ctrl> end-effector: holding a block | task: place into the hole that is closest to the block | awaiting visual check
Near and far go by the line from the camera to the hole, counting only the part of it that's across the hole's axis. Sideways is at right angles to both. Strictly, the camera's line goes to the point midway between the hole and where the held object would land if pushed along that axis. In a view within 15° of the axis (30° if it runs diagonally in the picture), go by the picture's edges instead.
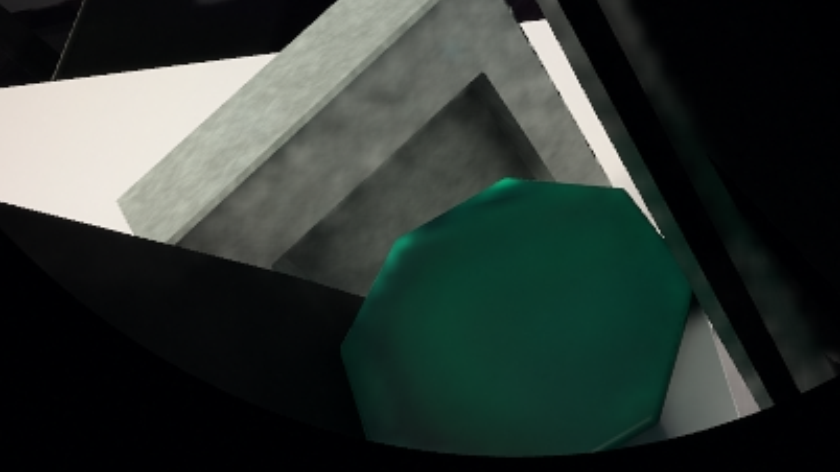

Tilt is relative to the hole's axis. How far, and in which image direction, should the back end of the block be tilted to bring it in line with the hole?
14° to the right
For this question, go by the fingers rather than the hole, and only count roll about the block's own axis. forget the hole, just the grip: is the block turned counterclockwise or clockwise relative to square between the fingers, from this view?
clockwise
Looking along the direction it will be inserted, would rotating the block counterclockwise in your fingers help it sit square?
Yes
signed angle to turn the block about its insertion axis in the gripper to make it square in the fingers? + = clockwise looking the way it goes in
-6°
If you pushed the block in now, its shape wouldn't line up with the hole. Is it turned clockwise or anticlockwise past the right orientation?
It's turned clockwise past it.
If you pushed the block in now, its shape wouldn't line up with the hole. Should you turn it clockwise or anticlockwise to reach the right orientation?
Turn it anticlockwise.
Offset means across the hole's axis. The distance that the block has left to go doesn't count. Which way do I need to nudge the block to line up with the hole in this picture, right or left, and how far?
Left, 1 mm
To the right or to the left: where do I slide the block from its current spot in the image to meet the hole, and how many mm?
To the left, 1 mm
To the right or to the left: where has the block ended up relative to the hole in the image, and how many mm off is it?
To the right, 1 mm
